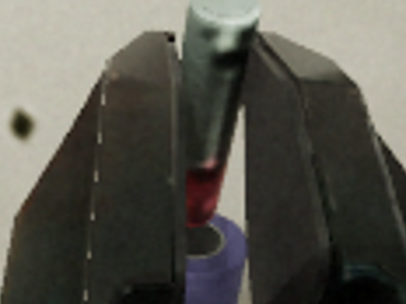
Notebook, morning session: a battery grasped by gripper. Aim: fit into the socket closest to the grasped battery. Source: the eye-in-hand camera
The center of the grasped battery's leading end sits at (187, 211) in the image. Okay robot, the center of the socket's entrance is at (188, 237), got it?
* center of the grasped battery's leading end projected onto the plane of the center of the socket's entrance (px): (183, 237)
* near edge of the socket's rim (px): (186, 256)

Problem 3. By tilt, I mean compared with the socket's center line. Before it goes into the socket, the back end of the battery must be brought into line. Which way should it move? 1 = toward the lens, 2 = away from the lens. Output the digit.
2

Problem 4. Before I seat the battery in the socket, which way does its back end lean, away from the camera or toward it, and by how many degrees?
Toward the camera, by 17 degrees.
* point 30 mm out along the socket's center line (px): (208, 84)

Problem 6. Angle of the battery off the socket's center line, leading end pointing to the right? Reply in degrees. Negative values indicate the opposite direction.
-2

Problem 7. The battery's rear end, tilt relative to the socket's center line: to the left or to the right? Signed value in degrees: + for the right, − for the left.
2
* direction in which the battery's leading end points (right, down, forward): [-0.06, 0.77, 0.64]
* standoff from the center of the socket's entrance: 5.6 mm
